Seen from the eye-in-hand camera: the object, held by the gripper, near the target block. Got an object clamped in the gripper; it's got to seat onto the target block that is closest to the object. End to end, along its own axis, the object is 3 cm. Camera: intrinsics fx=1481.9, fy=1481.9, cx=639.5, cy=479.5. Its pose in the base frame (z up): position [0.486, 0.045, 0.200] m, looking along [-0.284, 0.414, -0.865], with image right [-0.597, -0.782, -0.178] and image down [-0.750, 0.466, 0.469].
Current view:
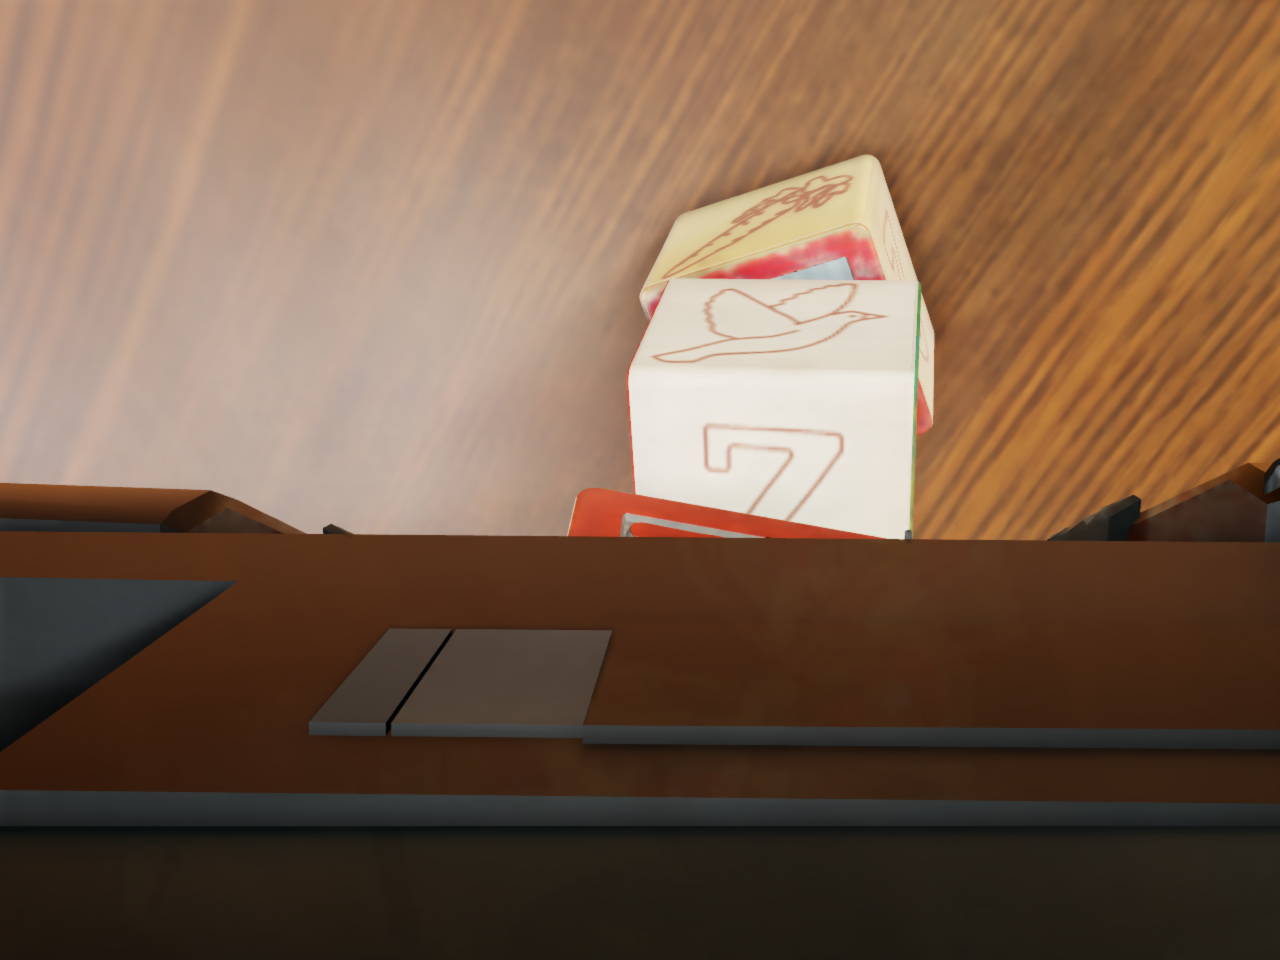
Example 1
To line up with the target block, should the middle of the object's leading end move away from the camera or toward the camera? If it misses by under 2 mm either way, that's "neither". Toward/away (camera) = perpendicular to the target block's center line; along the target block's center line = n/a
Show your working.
Leading end at [725, 666], target block at [770, 499]
Gap along the axis ≈ 35.7 mm
Pushed straight on, it lands at [767, 475]
Its miss has a component of 23.5 px toward the camera
Scale that way ≈ 8.09 px/mm
Offset = 23.5 / 8.09 = 2.9 mm
So: away

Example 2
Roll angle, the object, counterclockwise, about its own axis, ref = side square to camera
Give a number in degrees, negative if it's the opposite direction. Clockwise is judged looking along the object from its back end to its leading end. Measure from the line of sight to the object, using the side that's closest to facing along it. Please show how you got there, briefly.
Across its leading end, its midline runs from [554, 636] to [895, 696]
Square to the camera, that would run from [552, 663] to [900, 669]
So it's rolled about 10° clockwise
So: -10

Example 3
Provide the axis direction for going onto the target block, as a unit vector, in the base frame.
[0.00, 0.00, -1.00]

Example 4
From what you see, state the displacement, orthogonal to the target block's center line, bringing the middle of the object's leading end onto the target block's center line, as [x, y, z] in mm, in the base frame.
[-2.6, 1.5, 0.0]

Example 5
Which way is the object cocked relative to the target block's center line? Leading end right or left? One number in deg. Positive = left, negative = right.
+6

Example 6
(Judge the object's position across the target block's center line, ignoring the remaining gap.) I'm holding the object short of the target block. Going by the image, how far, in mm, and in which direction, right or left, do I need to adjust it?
0.9 mm, right

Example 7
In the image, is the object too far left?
Yes

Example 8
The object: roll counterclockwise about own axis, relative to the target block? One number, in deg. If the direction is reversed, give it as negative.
-12

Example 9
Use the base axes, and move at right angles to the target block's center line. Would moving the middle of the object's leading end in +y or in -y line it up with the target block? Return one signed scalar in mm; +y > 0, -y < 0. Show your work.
Move right ≈ 0.9 mm, along [-0.72, -0.70, 0.00]
Move away from the camera ≈ 2.9 mm, along [-0.70, 0.72, 0.00]
y: 0.9 × -0.7 + 2.9 × 0.72 = 1.5 mm
So: +1.5

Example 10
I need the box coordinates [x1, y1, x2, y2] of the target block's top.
[622, 372, 919, 620]

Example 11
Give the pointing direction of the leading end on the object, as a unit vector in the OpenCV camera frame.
[0.06, -0.41, 0.91]

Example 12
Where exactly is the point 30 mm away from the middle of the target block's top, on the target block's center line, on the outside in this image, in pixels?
[737, 658]
